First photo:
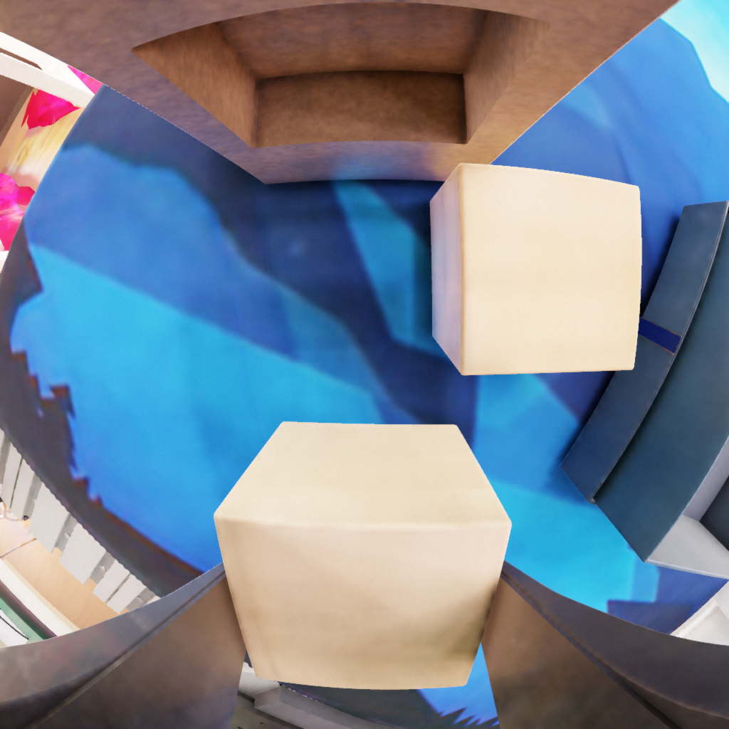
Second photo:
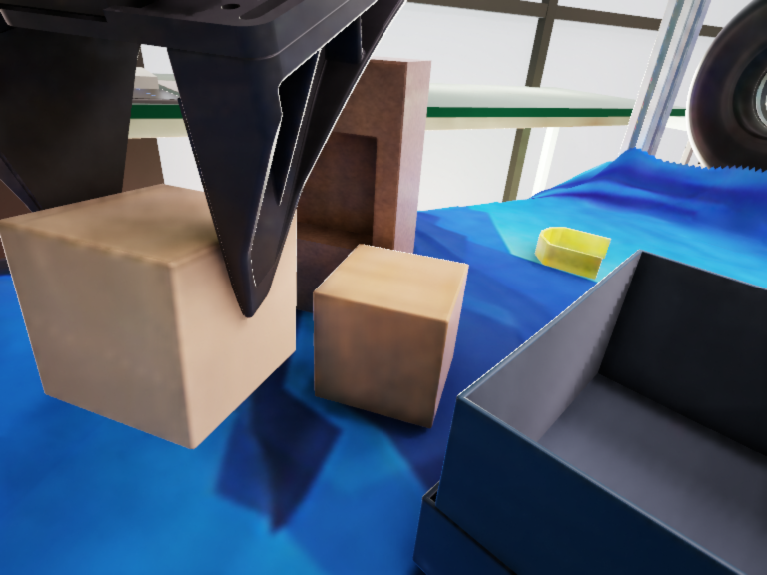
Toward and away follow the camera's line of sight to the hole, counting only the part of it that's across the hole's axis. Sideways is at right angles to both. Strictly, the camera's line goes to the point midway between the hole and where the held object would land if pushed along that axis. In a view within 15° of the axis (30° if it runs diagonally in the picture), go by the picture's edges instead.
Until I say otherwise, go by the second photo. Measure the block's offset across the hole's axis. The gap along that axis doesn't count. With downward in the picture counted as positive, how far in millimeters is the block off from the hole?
+9 mm

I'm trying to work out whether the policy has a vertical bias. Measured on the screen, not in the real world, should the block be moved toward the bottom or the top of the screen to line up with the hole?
Top

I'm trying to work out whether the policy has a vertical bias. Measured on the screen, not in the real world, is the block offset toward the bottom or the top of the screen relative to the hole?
Bottom

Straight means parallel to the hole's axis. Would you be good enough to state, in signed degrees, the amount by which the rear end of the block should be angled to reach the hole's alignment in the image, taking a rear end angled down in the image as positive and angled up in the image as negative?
+4°

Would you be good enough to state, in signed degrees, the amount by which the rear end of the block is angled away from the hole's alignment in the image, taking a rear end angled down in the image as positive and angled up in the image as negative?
-4°

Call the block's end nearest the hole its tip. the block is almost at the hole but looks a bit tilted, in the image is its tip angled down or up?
its tip is angled down.

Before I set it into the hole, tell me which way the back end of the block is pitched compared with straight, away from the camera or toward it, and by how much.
Toward the camera by 2°
